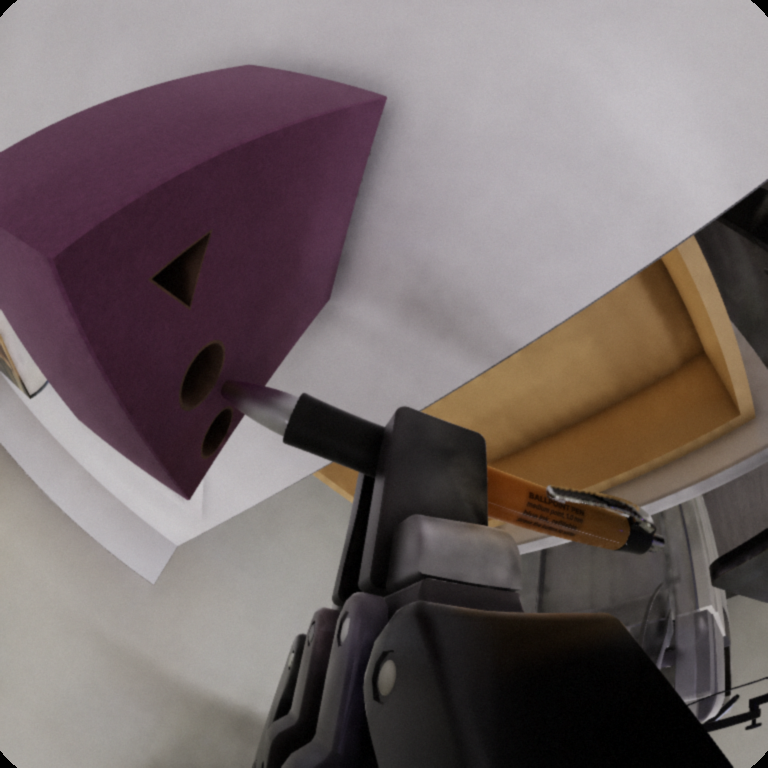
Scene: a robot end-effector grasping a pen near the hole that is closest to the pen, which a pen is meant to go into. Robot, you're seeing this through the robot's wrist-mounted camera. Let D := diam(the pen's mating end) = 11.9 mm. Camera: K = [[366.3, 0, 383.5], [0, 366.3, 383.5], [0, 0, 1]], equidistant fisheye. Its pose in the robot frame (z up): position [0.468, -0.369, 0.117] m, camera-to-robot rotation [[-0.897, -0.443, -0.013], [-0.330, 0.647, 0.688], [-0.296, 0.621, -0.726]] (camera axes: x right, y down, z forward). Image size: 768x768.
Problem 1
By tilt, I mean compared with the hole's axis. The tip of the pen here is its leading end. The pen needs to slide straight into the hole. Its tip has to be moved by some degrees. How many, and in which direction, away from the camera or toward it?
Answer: 5 degrees, away from the camera.
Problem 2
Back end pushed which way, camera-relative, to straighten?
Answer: Toward the camera.
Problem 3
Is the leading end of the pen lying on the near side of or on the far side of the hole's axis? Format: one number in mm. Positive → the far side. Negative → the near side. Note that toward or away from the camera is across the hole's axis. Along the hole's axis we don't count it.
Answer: 8.9
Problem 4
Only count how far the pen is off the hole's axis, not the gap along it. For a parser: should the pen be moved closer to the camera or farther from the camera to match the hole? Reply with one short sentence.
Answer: It should be moved closer to the camera.
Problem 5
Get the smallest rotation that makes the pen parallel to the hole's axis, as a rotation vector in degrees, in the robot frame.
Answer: [0, 7, 1]
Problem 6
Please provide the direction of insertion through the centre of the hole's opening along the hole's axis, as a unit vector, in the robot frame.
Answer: [1.00, 0.00, 0.00]
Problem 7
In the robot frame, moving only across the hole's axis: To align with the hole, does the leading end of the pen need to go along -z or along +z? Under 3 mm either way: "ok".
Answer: +z
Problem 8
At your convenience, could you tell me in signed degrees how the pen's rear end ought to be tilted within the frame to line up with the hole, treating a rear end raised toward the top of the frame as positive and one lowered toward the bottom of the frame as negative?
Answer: -5°
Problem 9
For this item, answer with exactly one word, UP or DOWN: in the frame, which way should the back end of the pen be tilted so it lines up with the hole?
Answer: DOWN
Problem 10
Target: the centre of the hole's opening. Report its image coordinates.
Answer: (203, 375)
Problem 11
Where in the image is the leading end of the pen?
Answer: (223, 387)
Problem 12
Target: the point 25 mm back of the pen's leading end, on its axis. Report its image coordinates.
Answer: (327, 431)
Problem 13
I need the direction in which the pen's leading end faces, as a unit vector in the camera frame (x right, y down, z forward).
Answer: [-0.92, -0.38, -0.11]
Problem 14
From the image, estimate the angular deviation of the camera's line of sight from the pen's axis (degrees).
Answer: 73
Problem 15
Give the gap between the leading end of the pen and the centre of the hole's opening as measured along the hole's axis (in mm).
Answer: 1.7
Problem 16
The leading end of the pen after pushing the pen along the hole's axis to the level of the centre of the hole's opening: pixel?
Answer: (217, 383)
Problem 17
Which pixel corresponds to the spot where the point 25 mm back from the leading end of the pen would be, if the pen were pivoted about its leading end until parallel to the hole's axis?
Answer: (323, 440)
